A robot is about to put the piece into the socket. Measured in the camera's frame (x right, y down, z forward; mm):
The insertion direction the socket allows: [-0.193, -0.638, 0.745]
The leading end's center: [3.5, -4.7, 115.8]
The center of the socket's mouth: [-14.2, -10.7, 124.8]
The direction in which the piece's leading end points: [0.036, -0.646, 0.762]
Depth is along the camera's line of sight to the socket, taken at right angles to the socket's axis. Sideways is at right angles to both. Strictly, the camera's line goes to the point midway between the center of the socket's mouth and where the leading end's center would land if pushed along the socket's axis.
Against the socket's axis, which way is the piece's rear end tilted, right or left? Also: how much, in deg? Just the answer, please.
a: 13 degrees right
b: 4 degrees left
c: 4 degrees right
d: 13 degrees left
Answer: d
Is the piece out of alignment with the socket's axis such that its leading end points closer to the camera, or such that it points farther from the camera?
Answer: farther
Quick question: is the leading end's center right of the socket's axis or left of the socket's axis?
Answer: right
